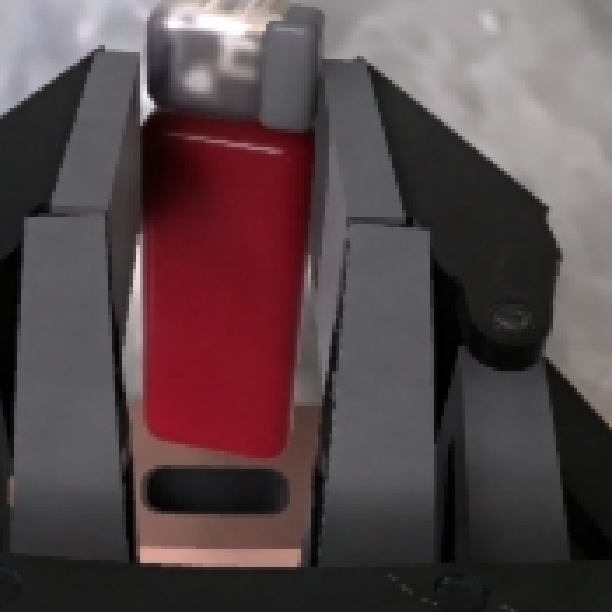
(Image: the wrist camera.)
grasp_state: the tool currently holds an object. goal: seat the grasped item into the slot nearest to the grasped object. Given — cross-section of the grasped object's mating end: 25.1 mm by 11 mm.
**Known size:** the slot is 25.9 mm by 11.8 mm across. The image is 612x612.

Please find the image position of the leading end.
[217, 439]
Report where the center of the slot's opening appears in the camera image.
[215, 490]
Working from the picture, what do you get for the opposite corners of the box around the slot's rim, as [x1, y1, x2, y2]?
[147, 467, 283, 513]
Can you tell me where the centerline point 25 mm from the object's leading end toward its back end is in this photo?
[222, 326]
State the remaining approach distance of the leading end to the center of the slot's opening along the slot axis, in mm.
20.7 mm
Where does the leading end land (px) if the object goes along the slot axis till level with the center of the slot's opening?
[214, 515]
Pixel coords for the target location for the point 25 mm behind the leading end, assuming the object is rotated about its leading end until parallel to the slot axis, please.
[220, 327]
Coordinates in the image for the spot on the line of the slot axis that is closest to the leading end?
[217, 414]
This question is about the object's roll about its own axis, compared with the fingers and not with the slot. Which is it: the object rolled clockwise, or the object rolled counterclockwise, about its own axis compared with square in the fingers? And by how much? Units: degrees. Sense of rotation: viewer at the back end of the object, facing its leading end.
13° clockwise
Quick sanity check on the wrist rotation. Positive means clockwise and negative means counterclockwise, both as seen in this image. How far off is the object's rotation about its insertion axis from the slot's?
14°
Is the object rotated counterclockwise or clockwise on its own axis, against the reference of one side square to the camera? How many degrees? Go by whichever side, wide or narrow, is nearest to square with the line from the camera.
12° clockwise
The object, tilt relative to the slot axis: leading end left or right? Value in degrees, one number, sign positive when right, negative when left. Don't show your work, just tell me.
-1
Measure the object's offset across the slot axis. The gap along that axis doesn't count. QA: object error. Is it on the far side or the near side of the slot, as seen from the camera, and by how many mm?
Near side, 6.4 mm
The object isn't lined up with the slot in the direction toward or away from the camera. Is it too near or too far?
Too near
